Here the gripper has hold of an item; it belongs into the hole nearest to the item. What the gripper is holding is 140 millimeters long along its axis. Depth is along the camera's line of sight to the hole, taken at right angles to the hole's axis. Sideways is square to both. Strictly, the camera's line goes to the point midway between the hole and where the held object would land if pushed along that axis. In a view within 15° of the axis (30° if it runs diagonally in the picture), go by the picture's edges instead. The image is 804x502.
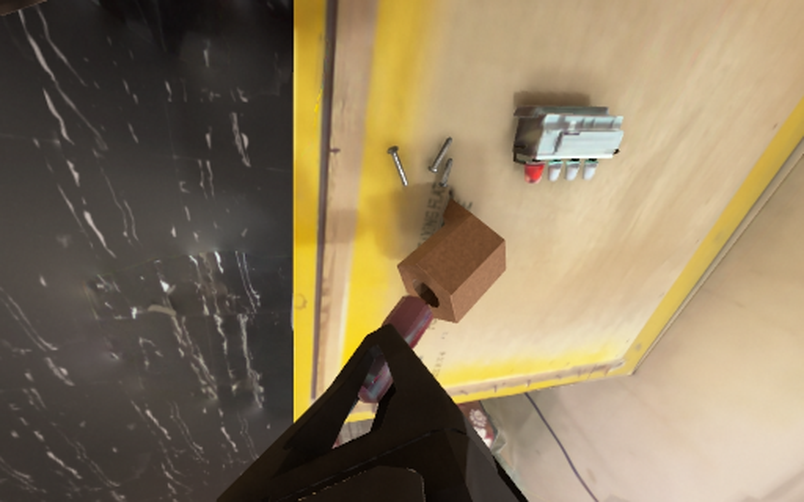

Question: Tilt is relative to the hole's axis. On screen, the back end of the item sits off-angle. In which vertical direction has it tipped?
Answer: Down

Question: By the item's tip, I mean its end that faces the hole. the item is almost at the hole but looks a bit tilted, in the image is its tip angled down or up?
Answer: its tip is angled up.

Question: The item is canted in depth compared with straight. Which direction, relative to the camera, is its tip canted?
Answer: Away from the camera

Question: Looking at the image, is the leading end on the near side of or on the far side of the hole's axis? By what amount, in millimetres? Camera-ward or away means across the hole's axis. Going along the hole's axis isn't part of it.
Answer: Hard to tell from this view: somewhere between 11 mm to the near side and 0 mm. I'd look again from closer, or from another side.

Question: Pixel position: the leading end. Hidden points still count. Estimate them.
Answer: [420, 303]

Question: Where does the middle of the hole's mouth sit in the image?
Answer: [425, 293]

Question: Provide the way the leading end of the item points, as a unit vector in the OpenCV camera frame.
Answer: [0.54, -0.61, 0.57]

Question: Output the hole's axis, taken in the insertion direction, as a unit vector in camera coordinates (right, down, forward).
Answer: [0.70, -0.58, 0.41]

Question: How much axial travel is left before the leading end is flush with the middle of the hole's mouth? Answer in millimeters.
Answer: 9 mm

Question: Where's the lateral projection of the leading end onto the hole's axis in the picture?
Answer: [414, 304]

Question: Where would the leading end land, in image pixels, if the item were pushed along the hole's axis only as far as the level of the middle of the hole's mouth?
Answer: [431, 293]
